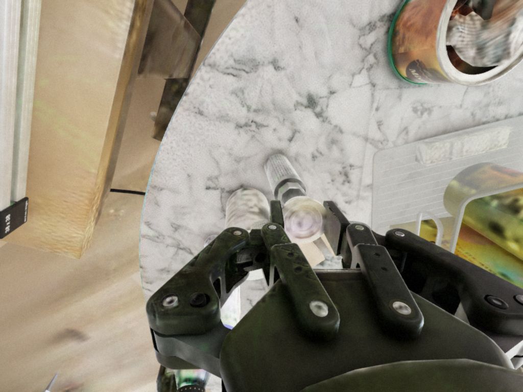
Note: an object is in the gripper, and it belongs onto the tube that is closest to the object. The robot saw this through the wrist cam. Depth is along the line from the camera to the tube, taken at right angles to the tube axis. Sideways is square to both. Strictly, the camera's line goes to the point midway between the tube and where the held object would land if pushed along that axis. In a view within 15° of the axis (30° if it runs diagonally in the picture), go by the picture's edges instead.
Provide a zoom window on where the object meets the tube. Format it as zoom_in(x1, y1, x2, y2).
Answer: zoom_in(240, 150, 340, 250)
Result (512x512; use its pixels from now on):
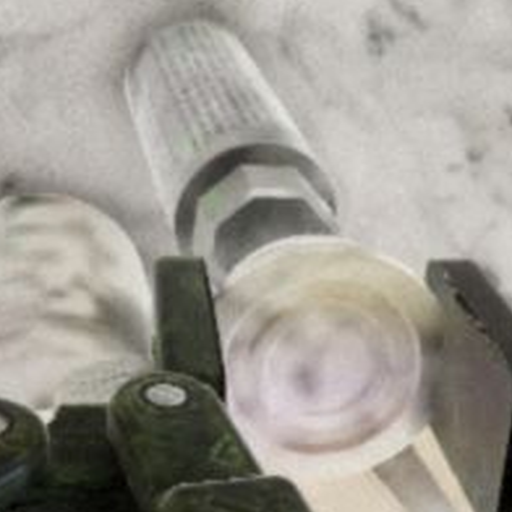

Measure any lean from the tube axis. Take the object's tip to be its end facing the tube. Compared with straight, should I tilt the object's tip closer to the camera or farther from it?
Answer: Closer to the camera.

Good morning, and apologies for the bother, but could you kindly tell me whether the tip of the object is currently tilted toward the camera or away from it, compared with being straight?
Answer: Away

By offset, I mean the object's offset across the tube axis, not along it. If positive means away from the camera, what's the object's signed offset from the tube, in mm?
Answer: -2 mm

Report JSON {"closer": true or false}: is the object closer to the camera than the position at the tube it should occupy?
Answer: {"closer": true}
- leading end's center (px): (308, 325)
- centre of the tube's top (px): (270, 250)
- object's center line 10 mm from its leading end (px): (318, 359)
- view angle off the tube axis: 31°
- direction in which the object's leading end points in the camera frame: [0.02, -0.39, 0.92]

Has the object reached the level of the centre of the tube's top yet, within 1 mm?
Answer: no
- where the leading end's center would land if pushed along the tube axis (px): (267, 242)
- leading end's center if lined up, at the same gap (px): (311, 334)
